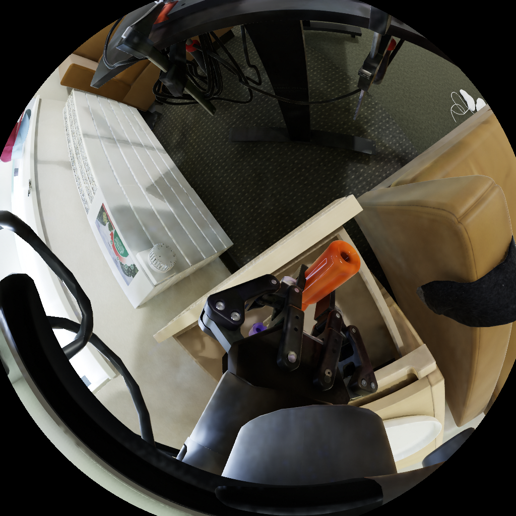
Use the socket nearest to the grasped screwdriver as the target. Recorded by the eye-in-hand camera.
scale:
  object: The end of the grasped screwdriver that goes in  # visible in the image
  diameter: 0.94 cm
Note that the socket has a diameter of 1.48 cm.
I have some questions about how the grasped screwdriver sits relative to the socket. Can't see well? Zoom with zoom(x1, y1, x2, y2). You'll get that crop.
zoom(220, 280, 320, 380)
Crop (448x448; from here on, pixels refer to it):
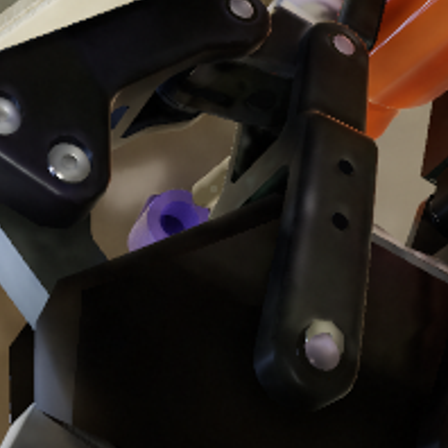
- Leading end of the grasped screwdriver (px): x=193, y=203
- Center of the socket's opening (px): x=179, y=219
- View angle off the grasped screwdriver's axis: 25 degrees
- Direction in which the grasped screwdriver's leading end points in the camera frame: [-0.31, 0.56, 0.77]
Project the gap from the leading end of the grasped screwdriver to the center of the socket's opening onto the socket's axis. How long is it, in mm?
Unclear at this size: roughly 5 to 39 mm. A closer look would help.
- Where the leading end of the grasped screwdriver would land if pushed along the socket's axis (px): x=175, y=222
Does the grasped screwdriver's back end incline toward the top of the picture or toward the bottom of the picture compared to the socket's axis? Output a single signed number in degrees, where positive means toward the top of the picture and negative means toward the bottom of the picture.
1
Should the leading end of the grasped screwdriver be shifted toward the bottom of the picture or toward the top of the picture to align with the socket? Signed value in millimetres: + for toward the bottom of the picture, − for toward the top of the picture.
-1.1
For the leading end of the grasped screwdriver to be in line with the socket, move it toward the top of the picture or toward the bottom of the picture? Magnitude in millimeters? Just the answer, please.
1.1 mm up
